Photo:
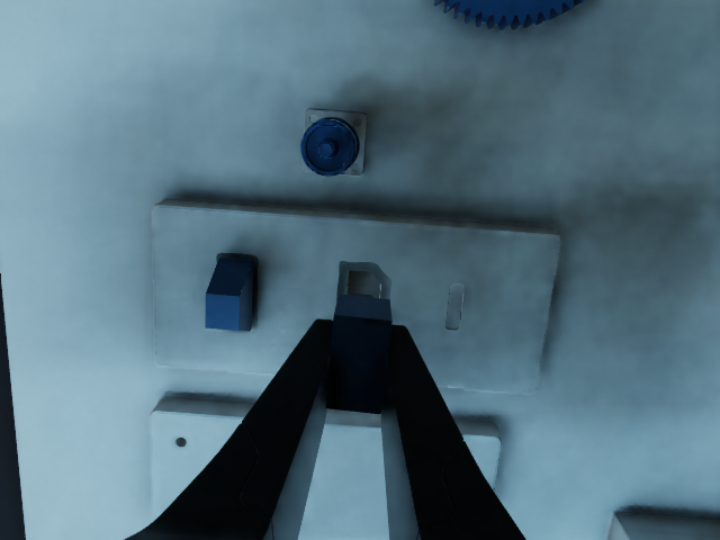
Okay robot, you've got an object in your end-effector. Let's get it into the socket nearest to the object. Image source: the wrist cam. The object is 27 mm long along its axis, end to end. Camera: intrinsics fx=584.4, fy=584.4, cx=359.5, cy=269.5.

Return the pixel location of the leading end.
[360, 325]

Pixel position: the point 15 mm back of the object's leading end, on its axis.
[359, 345]

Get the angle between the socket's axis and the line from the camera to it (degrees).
18.5

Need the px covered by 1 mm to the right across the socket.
3.4

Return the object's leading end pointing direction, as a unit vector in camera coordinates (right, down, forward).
[0.03, -0.22, 0.98]

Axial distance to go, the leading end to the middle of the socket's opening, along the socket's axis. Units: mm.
24.5 mm

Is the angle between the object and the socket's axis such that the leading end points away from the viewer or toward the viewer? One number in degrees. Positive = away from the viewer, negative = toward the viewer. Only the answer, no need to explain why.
+2.8

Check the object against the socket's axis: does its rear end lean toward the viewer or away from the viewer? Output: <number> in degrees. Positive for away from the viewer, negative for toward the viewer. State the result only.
-2.8

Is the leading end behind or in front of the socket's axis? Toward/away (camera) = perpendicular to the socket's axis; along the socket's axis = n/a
in front

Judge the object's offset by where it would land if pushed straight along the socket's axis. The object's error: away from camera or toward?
Toward the camera.

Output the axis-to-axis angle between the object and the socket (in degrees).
2.8
